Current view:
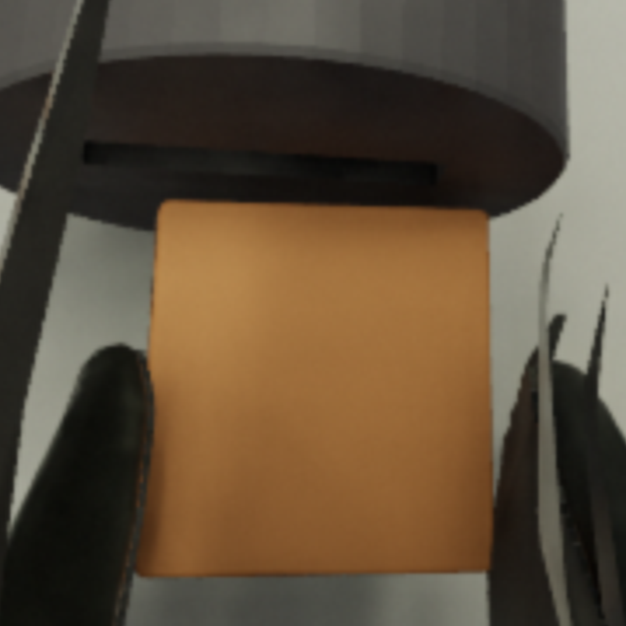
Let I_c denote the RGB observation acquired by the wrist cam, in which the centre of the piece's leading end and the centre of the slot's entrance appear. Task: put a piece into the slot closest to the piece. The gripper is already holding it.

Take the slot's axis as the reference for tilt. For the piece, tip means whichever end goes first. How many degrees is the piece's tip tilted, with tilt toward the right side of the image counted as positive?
-2°
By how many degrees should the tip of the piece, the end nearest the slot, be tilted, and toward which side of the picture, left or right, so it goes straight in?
2° to the right
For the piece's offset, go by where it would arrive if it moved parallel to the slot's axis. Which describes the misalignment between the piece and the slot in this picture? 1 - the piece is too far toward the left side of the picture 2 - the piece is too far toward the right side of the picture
2
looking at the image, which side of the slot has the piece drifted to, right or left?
right
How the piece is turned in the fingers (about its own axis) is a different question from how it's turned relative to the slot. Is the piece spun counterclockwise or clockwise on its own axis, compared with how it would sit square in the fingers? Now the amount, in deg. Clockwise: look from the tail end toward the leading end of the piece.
Clockwise, 2°
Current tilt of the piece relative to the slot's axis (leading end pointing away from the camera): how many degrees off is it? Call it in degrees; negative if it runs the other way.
-6
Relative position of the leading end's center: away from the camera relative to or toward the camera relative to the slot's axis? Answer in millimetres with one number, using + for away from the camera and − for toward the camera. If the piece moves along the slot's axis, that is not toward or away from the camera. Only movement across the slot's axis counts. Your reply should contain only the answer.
5
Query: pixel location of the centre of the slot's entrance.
x=264, y=164
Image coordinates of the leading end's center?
x=324, y=208
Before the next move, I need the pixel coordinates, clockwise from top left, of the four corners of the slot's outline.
x=80, y=140, x=447, y=163, x=435, y=185, x=83, y=164
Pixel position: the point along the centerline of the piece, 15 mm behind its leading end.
x=318, y=414
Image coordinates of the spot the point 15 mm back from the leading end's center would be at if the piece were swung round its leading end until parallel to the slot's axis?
x=313, y=411
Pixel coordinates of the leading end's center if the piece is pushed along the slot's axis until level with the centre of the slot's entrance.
x=325, y=186
